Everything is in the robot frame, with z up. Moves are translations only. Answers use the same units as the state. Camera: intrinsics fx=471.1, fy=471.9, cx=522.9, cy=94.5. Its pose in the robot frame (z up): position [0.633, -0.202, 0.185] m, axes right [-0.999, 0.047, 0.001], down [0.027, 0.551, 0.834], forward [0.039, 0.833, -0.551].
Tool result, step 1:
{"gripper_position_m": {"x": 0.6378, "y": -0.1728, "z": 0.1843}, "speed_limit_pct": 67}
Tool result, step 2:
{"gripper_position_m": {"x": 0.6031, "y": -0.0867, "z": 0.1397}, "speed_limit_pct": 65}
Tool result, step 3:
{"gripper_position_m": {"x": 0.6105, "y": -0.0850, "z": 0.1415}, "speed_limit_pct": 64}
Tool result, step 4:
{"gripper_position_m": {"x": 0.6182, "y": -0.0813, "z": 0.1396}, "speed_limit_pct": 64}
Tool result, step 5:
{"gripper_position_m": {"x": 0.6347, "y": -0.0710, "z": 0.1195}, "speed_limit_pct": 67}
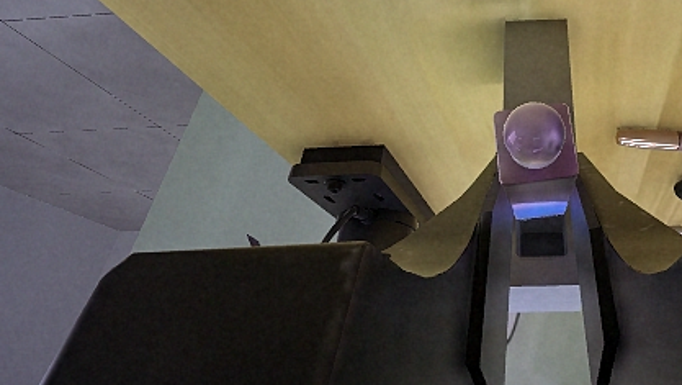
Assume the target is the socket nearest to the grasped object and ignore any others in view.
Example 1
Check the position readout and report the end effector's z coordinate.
0.1195
